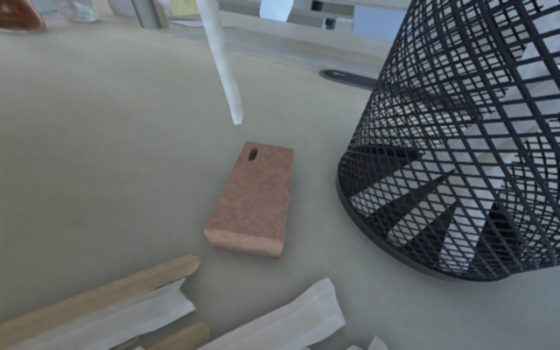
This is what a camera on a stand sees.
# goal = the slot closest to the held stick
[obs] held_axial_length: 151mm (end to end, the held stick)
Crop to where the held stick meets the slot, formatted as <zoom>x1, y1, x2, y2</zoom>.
<zoom>130, 0, 350, 220</zoom>
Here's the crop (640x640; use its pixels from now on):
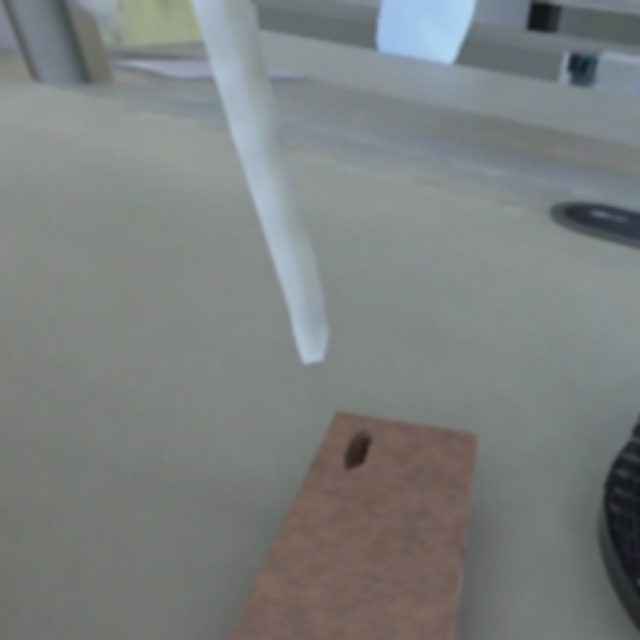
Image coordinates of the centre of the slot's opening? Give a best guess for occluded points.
(358, 449)
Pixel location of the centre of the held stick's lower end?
(320, 348)
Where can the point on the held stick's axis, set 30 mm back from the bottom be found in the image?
(236, 55)
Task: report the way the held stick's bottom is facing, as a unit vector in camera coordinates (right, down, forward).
[0.08, 0.66, 0.75]
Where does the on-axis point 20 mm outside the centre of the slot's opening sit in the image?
(355, 337)
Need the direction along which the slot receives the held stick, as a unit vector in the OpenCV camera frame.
[-0.10, 0.68, 0.72]
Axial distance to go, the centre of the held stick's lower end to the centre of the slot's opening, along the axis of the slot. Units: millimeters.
18 mm
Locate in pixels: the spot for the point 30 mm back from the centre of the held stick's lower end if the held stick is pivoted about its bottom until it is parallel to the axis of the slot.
(295, 55)
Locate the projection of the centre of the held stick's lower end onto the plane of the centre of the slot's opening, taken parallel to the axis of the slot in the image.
(328, 449)
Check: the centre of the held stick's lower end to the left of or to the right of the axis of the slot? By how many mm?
Left, 5 mm
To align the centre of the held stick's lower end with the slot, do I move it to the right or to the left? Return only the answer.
Right
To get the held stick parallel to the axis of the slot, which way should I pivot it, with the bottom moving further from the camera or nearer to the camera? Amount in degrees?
Nearer, 0.2°
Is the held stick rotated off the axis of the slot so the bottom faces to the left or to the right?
Right
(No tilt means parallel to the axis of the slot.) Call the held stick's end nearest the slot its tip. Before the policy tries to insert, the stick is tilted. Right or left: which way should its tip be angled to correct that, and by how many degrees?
Left, 10.3 degrees
